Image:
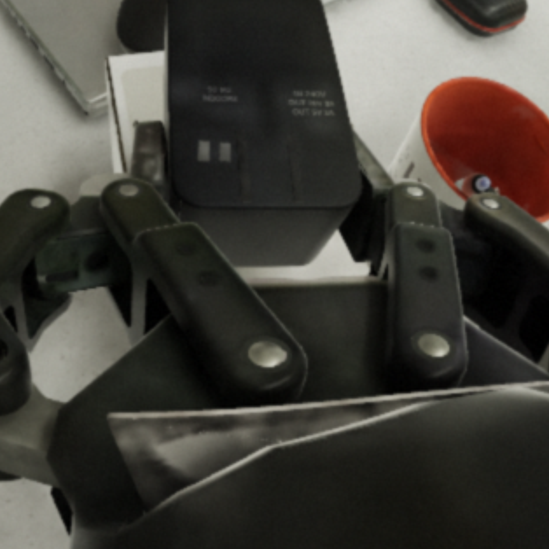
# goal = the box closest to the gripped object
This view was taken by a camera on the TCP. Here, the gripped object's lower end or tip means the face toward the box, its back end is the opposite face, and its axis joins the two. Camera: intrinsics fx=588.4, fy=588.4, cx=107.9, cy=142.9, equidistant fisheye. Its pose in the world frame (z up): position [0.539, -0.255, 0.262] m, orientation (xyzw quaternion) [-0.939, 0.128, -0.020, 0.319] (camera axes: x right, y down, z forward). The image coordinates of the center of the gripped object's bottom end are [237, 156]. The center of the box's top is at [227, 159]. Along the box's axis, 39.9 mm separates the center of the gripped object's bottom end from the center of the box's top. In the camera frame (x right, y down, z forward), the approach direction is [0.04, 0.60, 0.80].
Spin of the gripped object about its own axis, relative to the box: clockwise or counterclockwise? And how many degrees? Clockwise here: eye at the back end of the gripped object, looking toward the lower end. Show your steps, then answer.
Across its lower end, its midline runs from [163, 155] to [309, 157]
Matched to the box, that would run from [164, 166] to [306, 146]
So it's rolled about 10° clockwise
Answer: 10 deg clockwise
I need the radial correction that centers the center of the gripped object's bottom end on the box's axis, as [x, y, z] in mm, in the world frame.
[11.5, 25.1, 0.0]
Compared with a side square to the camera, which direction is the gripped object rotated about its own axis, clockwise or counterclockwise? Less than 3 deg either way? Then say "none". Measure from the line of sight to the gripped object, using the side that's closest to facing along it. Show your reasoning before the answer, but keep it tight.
Across its lower end, its midline runs from [163, 155] to [309, 157]
Square to the camera, that would run from [166, 136] to [308, 176]
So it's rolled about 17° counterclockwise
Answer: counterclockwise
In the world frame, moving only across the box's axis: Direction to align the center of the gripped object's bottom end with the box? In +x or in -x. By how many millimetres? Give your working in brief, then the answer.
Move right ≈ -3.4 mm, along [0.85, -0.53, 0.00]
Move away from the camera ≈ 27.4 mm, along [0.53, 0.85, 0.00]
x: -3.4 × 0.85 + 27.4 × 0.53 = 11.6 mm
Answer: 11.6 mm +x
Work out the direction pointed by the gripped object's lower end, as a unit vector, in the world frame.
[0.03, 0.09, -1.00]
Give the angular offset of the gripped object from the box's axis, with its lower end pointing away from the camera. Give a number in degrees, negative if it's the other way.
5
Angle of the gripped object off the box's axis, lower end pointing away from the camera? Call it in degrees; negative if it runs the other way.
5
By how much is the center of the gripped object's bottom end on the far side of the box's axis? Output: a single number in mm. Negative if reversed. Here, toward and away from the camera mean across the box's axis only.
-27.4
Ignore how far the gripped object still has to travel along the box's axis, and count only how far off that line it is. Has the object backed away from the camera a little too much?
No
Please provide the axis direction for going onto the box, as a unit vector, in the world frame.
[0.00, 0.00, -1.00]
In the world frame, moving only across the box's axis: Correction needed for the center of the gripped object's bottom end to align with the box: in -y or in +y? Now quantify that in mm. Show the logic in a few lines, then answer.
Move right ≈ -3.4 mm, along [0.85, -0.53, 0.00]
Move away from the camera ≈ 27.4 mm, along [0.53, 0.85, 0.00]
y: -3.4 × -0.53 + 27.4 × 0.85 = 25.1 mm
Answer: 25.1 mm +y
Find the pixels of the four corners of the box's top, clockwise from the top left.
[103, 56], [278, 39], [376, 289], [146, 330]
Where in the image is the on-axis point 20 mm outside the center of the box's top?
[233, 128]
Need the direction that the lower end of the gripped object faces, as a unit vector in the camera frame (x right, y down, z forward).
[0.05, 0.53, 0.85]
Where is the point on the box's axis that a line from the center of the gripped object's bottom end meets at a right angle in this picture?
[240, 92]
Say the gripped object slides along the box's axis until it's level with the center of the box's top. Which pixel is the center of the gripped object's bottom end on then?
[223, 218]
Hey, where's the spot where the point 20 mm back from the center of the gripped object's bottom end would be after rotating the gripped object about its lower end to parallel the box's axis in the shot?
[246, 116]
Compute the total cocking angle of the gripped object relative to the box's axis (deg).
5
